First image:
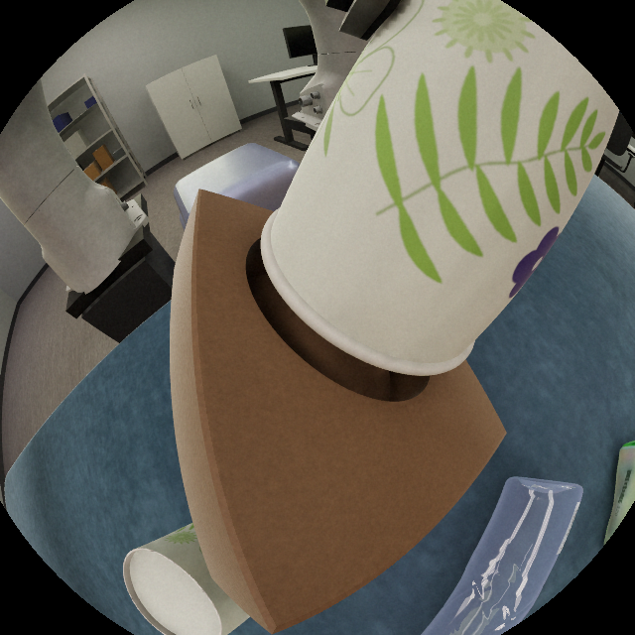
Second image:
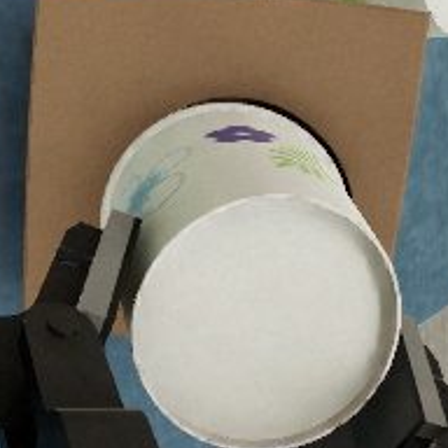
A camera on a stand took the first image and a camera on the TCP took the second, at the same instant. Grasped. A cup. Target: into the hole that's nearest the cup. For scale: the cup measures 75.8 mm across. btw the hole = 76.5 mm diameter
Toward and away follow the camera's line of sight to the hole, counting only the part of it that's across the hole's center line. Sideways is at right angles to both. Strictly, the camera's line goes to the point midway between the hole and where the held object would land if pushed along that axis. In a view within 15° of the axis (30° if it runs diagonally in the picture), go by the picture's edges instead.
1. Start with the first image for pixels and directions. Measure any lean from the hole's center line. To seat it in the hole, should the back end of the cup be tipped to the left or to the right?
right
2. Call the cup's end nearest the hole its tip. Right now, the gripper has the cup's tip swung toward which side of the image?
Right
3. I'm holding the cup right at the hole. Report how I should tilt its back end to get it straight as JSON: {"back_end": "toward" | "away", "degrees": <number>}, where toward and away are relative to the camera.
{"back_end": "away", "degrees": 15}
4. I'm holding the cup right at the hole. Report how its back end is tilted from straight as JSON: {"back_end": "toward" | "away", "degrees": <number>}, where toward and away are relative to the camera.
{"back_end": "toward", "degrees": 15}
